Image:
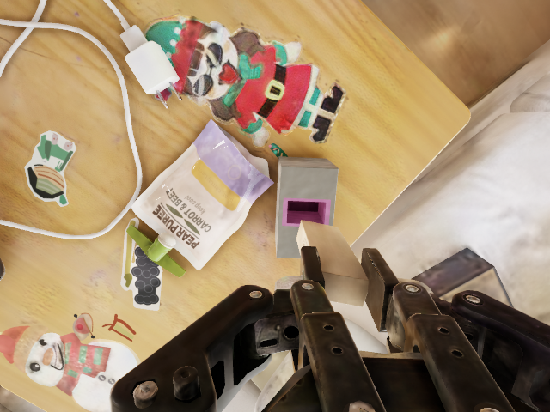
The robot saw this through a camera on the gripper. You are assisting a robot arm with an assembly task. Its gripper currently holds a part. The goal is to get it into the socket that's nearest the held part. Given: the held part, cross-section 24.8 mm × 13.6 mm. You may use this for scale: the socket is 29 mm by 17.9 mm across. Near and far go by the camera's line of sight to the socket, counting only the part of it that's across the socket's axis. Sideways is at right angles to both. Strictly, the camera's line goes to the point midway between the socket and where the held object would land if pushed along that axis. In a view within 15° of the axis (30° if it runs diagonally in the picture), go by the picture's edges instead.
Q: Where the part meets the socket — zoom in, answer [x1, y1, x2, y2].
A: [240, 160, 390, 310]
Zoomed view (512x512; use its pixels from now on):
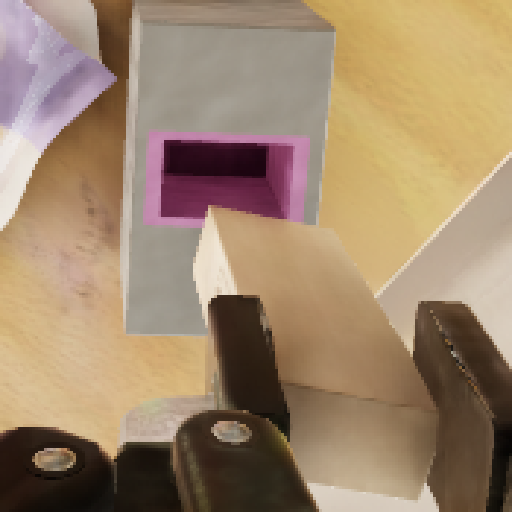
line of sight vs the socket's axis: 17.8 deg
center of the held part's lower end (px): [263, 250]
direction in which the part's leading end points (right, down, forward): [-0.02, -0.26, 0.96]

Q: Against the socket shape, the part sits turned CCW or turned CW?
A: CW

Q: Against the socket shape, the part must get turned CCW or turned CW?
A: CCW

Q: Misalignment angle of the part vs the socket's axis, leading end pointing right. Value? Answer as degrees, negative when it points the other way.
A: -0.2

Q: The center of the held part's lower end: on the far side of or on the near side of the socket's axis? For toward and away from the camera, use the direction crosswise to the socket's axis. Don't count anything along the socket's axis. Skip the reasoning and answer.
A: far side

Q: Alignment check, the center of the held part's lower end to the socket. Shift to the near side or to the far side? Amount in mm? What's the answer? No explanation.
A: near side, 3 mm
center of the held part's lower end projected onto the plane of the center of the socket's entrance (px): [238, 188]
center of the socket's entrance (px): [226, 181]

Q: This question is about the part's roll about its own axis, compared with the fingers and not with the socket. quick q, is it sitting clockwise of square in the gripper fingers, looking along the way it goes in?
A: yes

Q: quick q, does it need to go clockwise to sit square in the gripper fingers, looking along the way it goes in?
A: no

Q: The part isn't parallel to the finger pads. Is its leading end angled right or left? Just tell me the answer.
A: left

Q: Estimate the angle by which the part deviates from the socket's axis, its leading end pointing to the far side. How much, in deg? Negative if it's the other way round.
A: 0.2
